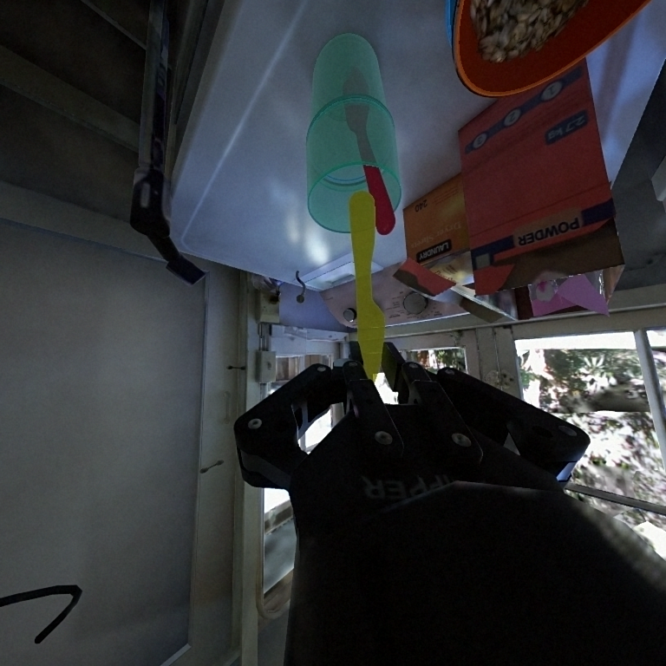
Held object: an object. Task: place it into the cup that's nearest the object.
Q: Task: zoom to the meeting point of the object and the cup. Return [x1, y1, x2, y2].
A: [240, 60, 530, 350]
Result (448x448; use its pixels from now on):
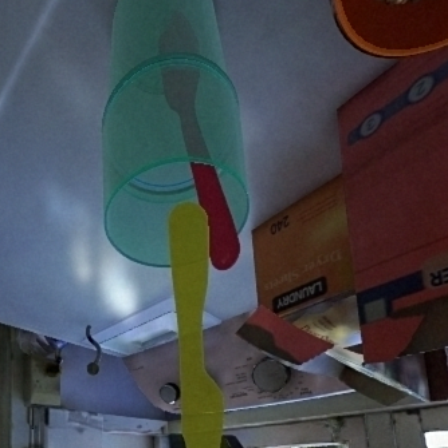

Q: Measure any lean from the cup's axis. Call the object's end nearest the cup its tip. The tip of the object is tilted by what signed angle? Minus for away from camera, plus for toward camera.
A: +5°

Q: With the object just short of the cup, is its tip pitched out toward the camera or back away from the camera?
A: Out toward the camera

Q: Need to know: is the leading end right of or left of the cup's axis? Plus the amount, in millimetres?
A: Right, 7.1 mm

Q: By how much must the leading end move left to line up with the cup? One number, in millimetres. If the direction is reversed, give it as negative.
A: 7.1

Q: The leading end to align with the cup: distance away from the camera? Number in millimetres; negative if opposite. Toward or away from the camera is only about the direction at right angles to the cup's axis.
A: 15.9

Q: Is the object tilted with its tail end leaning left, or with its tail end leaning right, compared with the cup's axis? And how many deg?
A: Left, 1 degree
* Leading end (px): (186, 202)
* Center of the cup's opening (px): (175, 224)
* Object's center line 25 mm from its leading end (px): (188, 246)
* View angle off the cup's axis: 51 degrees
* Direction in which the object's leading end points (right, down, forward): [-0.03, -1.00, 0.06]
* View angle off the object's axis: 54 degrees

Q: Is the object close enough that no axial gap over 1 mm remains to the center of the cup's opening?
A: Yes
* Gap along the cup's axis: 0.3 mm
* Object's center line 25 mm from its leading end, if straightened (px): (189, 244)
